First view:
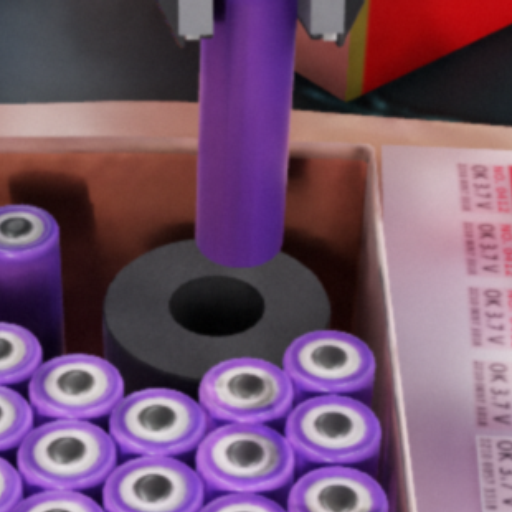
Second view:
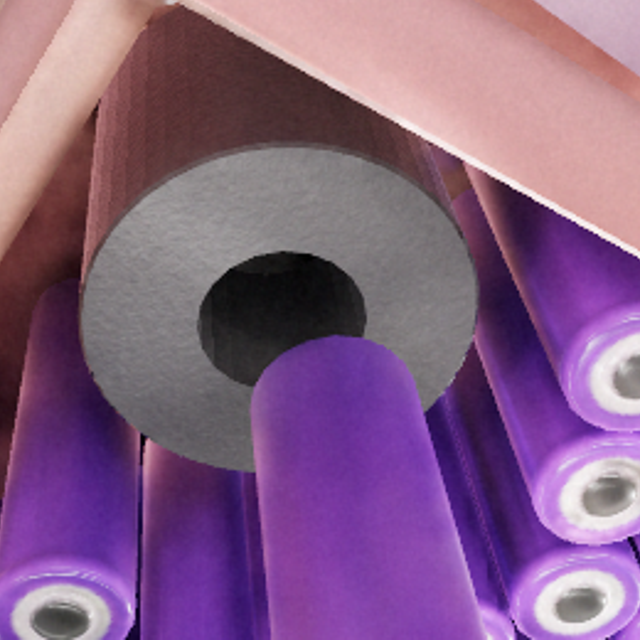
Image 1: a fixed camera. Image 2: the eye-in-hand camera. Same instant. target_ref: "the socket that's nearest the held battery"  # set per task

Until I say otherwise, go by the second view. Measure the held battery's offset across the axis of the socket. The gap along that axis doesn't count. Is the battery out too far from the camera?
No

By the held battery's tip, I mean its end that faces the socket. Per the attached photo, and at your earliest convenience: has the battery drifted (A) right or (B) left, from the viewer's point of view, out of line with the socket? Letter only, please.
A

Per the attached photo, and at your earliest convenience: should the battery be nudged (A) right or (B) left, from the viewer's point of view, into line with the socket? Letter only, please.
B

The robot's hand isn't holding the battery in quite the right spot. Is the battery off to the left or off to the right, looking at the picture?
It's off to the right.
